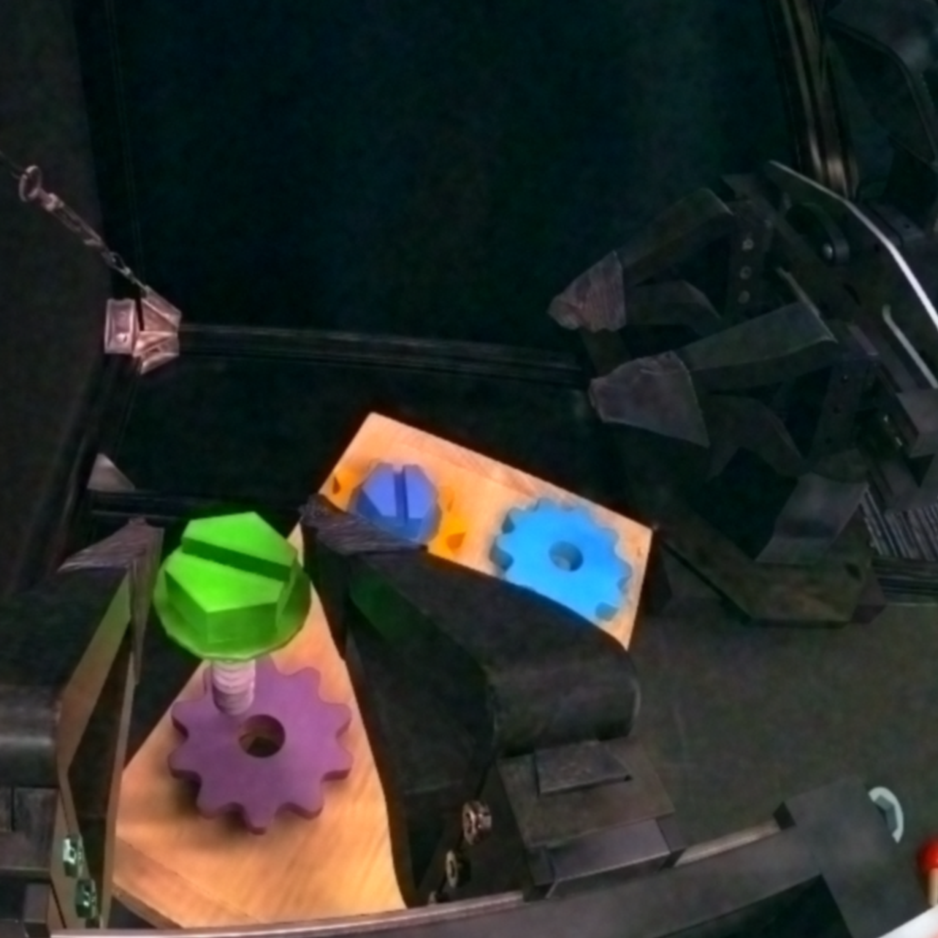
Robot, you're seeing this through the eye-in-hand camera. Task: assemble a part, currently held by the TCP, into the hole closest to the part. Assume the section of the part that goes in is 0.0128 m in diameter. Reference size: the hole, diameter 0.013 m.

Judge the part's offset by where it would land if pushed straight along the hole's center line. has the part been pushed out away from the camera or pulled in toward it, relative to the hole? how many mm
pushed out away from the camera, 5 mm

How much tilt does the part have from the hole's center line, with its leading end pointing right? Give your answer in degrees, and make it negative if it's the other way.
0

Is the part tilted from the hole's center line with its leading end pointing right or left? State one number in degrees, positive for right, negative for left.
0

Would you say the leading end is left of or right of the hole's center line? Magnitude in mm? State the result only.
Left, 8 mm

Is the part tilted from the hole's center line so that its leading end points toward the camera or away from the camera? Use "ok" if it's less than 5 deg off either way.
ok

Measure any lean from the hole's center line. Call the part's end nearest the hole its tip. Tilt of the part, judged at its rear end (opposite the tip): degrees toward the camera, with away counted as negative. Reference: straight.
-2°

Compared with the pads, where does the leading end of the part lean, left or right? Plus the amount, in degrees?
Right, 1 deg
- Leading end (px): (233, 697)
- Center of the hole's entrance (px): (261, 735)
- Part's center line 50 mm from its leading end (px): (232, 589)
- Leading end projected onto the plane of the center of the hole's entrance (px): (233, 719)
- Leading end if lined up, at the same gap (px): (263, 714)
